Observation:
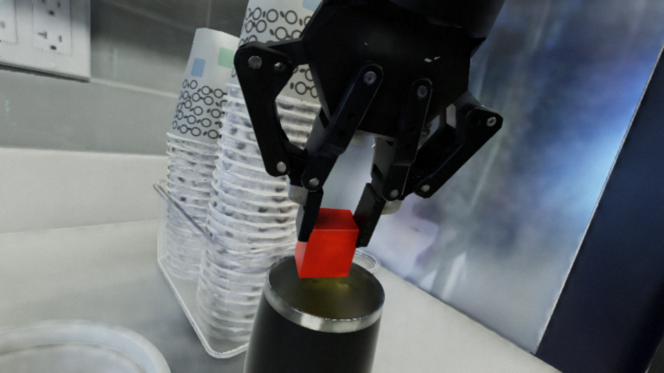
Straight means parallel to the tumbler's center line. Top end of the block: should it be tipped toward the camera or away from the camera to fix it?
away
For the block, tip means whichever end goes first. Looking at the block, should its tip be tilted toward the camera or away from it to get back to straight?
toward
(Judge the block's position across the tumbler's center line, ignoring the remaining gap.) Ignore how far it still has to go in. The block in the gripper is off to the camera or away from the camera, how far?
Away from the camera, 9.8 mm.
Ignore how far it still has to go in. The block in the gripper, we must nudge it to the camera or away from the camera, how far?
To the camera, 9.8 mm.
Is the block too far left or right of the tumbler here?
left
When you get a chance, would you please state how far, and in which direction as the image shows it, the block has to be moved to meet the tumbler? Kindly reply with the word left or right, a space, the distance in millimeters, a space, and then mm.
right 6.3 mm
